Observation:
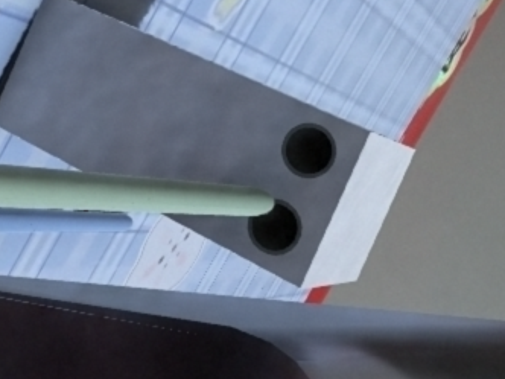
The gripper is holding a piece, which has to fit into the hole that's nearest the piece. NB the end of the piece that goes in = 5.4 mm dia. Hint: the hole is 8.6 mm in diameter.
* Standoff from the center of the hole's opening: 2.0 mm
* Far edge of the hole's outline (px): [251, 225]

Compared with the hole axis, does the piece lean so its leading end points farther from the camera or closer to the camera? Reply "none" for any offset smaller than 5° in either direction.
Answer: Closer

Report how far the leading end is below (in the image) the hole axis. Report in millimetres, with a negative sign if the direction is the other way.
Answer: -4.4
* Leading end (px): [271, 202]
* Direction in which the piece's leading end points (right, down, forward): [0.72, 0.14, 0.68]

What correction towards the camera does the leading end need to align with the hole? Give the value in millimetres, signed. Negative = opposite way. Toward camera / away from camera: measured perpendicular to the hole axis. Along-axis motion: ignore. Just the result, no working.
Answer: 0.1
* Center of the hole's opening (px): [274, 226]
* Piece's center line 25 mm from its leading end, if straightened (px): [226, 198]
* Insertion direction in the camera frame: [0.48, 0.16, 0.86]
